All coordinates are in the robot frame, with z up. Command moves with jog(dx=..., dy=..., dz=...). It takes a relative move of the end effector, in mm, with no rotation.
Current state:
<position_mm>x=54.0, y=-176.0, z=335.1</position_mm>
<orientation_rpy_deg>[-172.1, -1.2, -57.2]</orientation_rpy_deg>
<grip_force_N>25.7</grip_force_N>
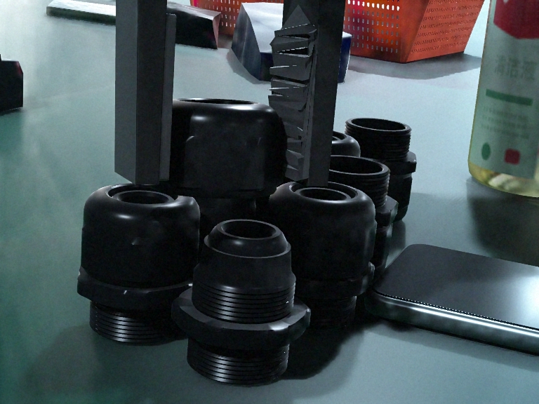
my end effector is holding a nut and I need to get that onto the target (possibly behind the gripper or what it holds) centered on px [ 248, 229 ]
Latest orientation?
[-172.1, -1.2, -57.2]
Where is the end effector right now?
x=54.0, y=-176.0, z=335.1
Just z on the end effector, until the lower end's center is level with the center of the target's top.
jog(dx=0.0, dy=0.0, dz=-13.1)
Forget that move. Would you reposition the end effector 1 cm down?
jog(dx=0.0, dy=0.0, dz=-10.0)
